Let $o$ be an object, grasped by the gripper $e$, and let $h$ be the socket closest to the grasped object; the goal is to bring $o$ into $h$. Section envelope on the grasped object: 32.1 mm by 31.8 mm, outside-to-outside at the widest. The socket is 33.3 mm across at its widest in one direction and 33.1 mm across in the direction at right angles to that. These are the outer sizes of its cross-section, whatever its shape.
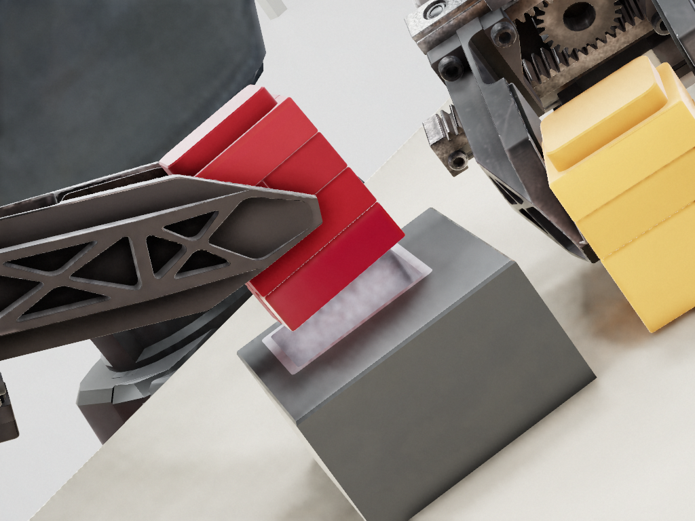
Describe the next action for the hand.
Swing the object's top 4 degrees right and 6 degrees to the near side, pivoting on its bottom. Move the object 2 mm left. Then guide it straight in.
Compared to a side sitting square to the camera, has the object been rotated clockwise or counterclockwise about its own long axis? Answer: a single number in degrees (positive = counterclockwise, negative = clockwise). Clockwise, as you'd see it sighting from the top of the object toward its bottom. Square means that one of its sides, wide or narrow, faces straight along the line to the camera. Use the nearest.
4
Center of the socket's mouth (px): (345, 306)
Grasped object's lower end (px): (338, 277)
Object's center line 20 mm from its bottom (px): (279, 207)
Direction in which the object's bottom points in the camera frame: [0.63, 0.76, 0.16]
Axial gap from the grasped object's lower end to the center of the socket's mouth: 6 mm
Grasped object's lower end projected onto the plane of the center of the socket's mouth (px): (353, 299)
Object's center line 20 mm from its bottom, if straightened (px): (285, 204)
